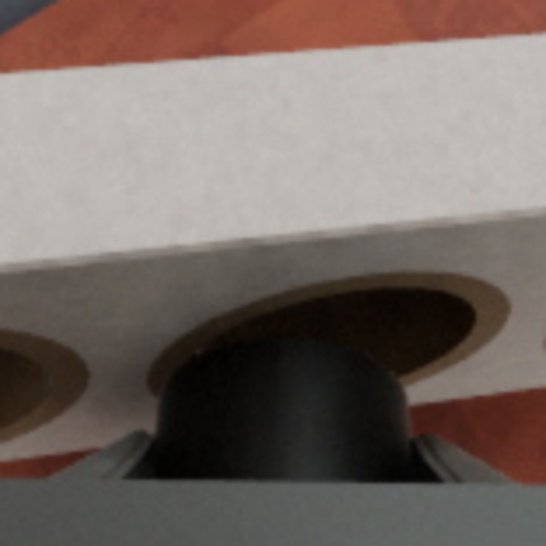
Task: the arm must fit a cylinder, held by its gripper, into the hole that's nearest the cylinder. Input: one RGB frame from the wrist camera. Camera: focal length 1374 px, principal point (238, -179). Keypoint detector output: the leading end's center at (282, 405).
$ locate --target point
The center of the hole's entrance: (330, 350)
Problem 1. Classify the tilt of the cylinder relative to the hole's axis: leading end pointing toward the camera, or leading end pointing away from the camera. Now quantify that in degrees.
away, 13.3°
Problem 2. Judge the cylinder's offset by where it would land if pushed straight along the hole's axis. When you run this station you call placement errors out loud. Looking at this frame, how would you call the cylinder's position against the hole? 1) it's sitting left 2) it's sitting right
1
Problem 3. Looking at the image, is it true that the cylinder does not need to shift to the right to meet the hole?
No
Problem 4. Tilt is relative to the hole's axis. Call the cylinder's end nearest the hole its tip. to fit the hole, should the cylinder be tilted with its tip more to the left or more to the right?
left
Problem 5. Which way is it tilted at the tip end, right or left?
right
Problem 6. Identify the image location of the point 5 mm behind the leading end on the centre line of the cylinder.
(283, 447)
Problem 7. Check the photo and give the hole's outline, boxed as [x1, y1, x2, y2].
[183, 287, 476, 405]
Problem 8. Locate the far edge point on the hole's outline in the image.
(337, 396)
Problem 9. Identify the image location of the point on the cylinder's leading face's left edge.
(159, 412)
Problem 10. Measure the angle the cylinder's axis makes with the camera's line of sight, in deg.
60.9°
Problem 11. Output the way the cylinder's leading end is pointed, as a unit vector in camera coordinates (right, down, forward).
[0.02, -0.61, 0.79]
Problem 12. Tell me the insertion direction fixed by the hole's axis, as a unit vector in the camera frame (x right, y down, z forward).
[-0.17, -0.75, 0.63]
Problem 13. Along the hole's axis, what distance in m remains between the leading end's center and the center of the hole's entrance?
0.004 m
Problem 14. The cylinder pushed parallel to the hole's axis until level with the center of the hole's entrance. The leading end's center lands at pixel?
(276, 370)
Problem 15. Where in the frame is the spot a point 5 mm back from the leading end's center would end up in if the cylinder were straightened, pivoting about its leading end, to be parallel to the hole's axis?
(291, 450)
